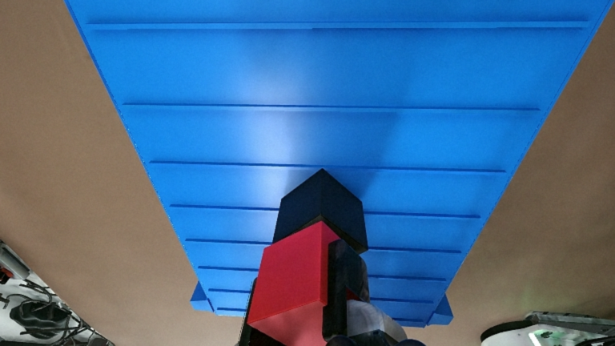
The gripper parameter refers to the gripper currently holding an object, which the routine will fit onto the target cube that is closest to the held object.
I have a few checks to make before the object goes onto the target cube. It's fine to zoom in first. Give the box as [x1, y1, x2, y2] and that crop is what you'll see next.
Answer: [220, 136, 430, 346]
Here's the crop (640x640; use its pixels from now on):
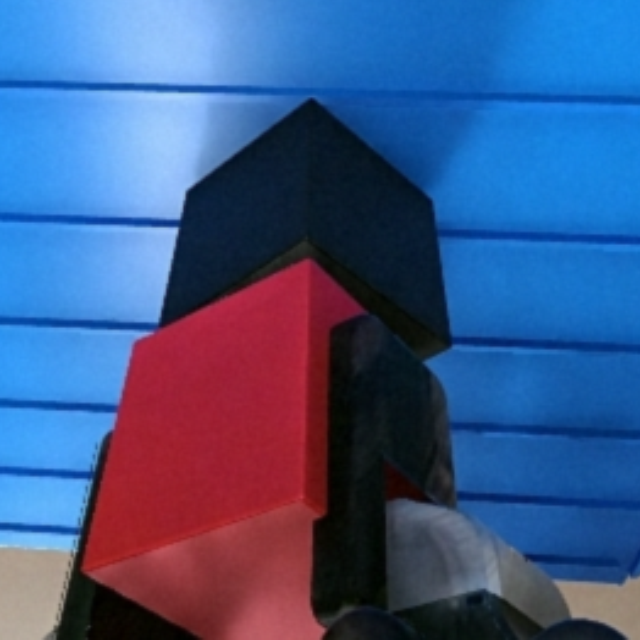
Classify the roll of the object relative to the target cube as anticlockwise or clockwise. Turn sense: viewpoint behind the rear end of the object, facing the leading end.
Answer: Clockwise
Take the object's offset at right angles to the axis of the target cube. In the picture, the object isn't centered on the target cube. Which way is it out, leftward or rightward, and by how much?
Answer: Leftward, 3 mm
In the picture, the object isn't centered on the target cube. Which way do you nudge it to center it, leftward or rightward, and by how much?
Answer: Rightward, 3 mm
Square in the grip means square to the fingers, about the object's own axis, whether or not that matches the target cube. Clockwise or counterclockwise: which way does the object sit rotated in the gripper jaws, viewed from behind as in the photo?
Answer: Clockwise
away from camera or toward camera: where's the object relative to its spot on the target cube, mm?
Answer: toward camera, 2 mm
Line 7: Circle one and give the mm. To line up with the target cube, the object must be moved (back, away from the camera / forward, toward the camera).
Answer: Back, away from the camera, 2 mm
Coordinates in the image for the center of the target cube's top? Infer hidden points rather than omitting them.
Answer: [303, 341]
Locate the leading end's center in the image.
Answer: [286, 360]
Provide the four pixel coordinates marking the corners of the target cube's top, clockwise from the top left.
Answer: [154, 333], [306, 236], [455, 348], [300, 424]
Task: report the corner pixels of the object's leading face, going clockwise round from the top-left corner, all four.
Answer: [132, 340], [309, 255], [439, 379], [268, 443]
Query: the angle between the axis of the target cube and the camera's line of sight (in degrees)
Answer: 53 degrees
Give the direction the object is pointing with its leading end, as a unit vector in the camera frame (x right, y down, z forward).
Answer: [0.06, -0.61, 0.79]
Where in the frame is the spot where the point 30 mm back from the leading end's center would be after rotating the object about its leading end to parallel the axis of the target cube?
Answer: [276, 554]
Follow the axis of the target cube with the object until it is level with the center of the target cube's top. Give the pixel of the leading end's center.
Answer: [288, 333]
